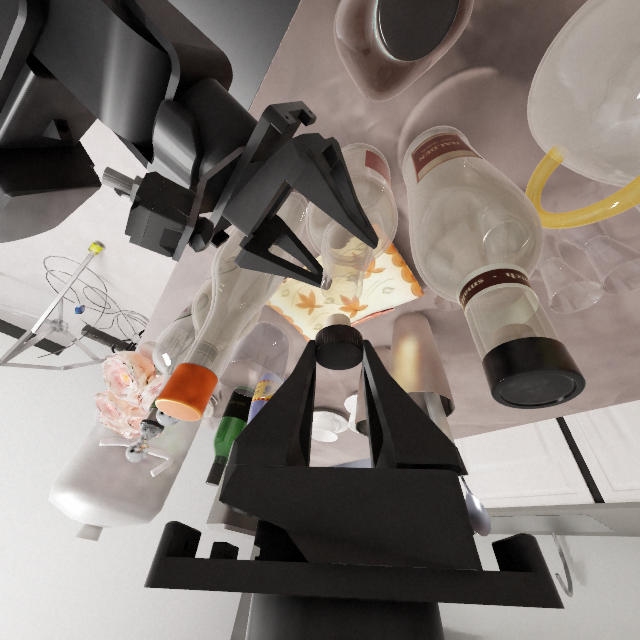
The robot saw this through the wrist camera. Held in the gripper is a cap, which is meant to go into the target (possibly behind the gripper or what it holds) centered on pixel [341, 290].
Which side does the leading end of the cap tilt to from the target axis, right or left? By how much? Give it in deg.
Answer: Left, 7 degrees
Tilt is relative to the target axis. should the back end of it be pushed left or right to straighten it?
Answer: left
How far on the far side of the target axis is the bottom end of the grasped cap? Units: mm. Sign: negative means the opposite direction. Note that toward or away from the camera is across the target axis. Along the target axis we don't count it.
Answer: -3.0
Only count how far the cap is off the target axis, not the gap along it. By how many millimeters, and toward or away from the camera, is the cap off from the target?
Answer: 3.0 mm toward the camera.
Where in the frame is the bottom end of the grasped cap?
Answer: (338, 321)
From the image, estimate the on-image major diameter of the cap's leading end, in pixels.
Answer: 25 px
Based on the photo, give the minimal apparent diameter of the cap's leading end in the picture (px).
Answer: 17 px
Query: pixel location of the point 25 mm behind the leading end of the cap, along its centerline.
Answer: (338, 353)
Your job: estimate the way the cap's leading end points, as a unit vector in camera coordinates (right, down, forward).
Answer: [0.03, -0.73, 0.68]
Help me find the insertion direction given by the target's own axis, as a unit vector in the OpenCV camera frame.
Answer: [0.15, -0.71, 0.68]
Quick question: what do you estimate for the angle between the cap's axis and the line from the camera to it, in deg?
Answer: 47 degrees
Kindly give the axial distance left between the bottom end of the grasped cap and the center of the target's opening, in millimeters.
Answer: 33.4 mm
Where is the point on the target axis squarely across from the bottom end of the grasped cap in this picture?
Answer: (336, 324)
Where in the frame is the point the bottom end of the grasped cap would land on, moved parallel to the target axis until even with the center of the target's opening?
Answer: (342, 287)
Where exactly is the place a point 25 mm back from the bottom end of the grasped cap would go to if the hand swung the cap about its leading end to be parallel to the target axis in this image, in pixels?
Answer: (333, 353)
